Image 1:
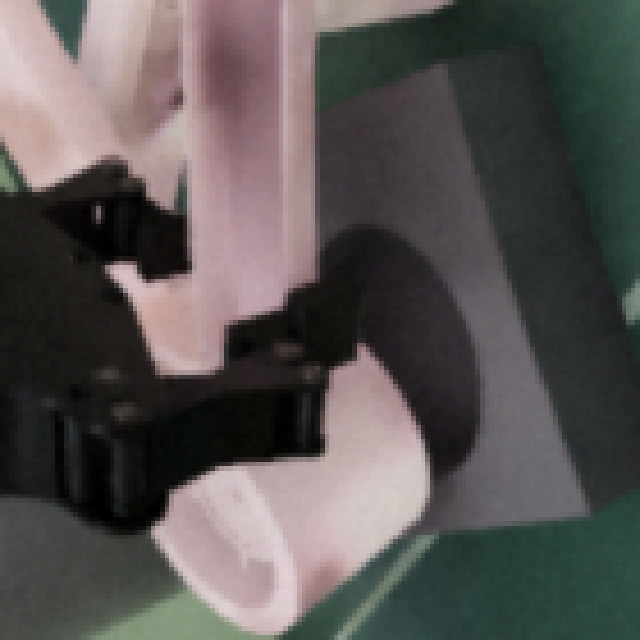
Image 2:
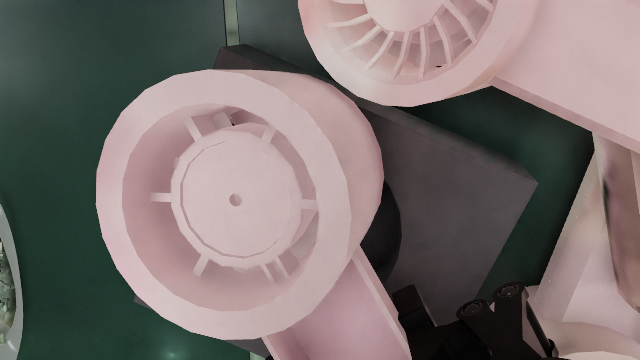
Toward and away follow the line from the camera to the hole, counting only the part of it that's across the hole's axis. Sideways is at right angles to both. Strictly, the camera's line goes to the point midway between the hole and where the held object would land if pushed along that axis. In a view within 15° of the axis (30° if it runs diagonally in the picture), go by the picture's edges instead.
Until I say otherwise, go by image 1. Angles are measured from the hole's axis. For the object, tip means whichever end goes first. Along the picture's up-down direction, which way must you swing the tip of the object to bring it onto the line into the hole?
Downward
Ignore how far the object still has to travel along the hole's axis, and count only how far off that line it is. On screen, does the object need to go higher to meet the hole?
Yes
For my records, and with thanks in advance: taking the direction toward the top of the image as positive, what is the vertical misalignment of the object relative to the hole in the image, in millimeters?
-10.1 mm
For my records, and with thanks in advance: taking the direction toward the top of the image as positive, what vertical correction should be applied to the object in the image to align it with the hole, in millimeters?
+10.1 mm
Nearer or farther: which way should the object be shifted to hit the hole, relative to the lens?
Nearer
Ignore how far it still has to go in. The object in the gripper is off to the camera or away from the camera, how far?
Away from the camera, 19.9 mm.
